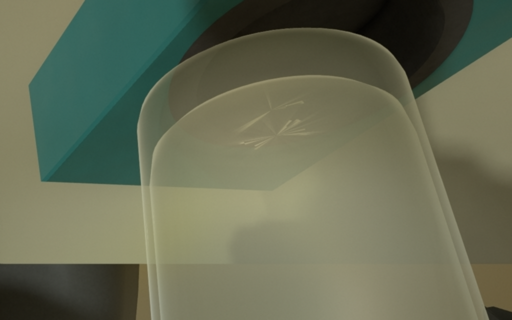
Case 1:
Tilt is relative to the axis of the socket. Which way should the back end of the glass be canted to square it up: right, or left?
It should be canted right.

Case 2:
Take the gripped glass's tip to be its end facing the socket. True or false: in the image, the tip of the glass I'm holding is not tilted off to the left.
True

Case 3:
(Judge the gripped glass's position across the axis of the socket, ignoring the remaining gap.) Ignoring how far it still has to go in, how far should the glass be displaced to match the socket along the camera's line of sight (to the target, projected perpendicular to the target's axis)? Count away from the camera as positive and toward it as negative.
+6 mm

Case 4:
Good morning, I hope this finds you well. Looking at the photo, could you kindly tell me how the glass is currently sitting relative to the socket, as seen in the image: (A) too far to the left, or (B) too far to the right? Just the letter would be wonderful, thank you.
A

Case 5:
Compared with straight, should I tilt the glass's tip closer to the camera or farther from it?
Closer to the camera.

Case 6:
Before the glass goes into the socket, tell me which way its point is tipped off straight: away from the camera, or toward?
Away

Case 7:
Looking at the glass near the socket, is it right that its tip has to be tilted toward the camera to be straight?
Yes
